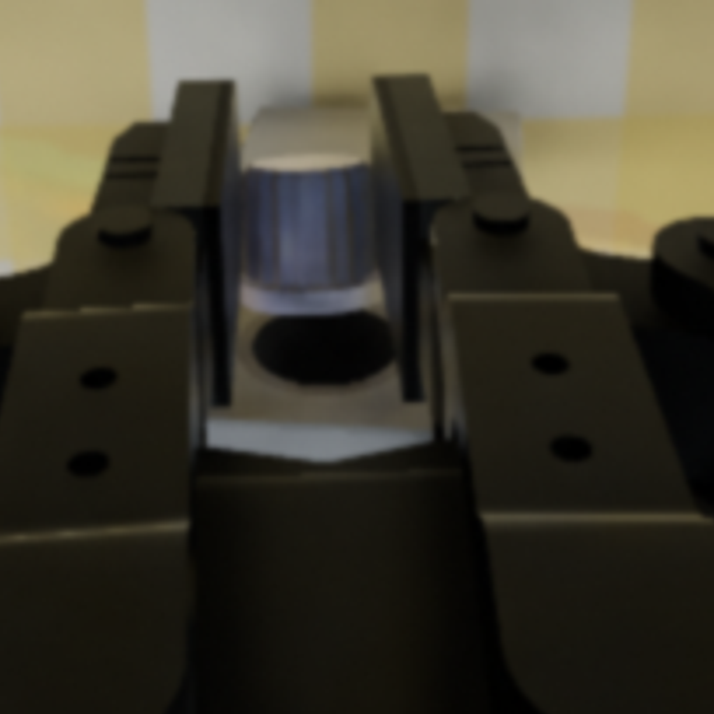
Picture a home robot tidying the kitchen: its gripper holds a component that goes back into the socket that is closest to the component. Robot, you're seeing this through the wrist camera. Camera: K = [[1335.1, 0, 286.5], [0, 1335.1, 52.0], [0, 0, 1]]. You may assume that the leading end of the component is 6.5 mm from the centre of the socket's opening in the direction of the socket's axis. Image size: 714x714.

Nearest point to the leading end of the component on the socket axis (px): [324, 296]
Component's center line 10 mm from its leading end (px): [308, 214]
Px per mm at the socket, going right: 8.2
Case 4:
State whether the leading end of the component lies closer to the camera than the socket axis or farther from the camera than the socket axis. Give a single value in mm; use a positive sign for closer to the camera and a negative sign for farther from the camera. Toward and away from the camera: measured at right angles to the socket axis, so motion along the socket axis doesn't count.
0
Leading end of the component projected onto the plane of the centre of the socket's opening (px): [313, 344]
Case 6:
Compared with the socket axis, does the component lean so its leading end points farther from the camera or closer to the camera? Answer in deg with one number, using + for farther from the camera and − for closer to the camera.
-17
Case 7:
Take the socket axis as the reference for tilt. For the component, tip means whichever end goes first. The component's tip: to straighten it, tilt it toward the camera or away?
Away, by 17°.
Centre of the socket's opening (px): [325, 343]
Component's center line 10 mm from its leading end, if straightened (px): [308, 222]
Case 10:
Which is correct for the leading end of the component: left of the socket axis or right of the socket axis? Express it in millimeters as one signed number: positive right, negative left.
-2
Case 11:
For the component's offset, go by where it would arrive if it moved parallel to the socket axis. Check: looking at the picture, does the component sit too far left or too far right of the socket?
Too far left
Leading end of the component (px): [311, 297]
